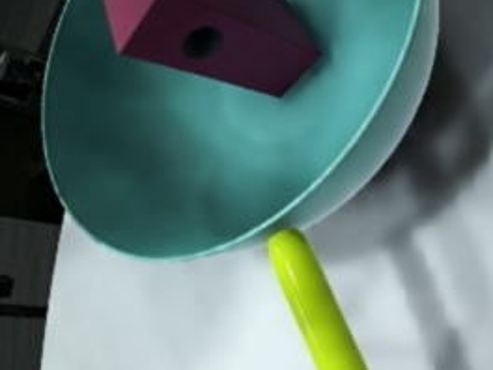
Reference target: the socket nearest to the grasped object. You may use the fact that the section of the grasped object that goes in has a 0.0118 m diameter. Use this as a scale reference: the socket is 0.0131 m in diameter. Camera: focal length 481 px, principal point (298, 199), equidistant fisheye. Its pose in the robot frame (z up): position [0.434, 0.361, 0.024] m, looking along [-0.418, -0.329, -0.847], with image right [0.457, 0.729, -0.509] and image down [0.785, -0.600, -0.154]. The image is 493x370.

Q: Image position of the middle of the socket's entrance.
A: (202, 42)
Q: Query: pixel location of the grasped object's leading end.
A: (282, 233)
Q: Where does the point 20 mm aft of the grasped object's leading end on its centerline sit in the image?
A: (313, 302)
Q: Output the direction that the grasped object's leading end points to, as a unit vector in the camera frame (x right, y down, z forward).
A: [-0.40, -0.87, 0.27]
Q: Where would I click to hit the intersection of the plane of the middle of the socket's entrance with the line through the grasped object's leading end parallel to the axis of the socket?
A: (197, 43)
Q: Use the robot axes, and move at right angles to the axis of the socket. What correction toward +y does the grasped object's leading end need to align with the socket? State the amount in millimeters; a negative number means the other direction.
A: 1.3
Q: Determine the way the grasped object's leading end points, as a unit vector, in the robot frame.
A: [-0.98, 0.14, 0.12]
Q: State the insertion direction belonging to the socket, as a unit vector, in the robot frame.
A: [-1.00, 0.07, 0.00]
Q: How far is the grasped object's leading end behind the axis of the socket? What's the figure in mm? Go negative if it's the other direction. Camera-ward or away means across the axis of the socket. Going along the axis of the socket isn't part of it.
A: -0.6
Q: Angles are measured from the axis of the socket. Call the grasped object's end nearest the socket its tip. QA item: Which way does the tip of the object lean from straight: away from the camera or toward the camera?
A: The tip leans 7.7° toward the camera.
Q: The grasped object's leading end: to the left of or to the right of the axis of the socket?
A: Left
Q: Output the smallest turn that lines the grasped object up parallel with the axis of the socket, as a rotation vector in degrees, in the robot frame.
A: [0, -7, 4]
